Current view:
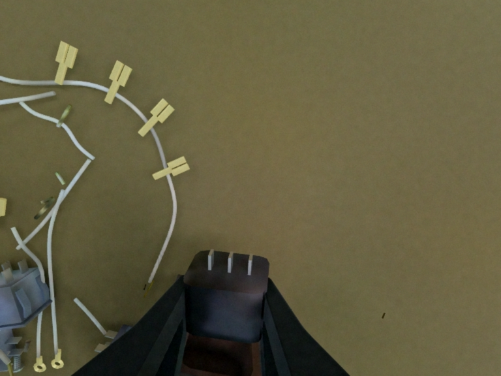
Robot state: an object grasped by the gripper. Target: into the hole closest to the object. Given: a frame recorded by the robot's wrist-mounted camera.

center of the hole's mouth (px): (219, 348)
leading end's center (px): (227, 315)
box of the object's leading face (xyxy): [181, 292, 266, 345]
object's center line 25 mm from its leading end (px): (228, 260)
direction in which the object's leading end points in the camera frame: [-0.05, 0.93, 0.35]
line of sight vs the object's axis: 44°
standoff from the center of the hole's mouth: 27 mm
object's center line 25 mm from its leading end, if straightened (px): (246, 259)
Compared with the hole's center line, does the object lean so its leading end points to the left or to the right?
right
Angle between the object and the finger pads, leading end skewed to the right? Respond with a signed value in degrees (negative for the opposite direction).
0
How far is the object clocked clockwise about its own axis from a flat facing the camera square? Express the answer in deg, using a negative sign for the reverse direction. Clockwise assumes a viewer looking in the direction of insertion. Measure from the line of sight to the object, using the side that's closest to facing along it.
+10
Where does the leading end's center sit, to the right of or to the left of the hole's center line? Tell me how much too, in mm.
left, 1 mm
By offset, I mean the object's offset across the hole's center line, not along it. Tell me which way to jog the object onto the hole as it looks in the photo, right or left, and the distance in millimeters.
Right, 1 millimeter
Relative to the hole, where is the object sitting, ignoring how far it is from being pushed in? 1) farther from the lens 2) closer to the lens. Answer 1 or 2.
2
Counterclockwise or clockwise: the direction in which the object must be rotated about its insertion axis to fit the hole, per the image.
counterclockwise
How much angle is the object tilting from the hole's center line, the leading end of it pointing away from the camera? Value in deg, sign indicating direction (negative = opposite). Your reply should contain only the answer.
+8
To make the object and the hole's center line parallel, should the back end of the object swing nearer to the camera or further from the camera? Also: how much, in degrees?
further, 8°
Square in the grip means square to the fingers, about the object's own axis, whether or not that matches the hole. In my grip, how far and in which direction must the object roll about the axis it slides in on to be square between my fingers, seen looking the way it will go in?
9° counterclockwise
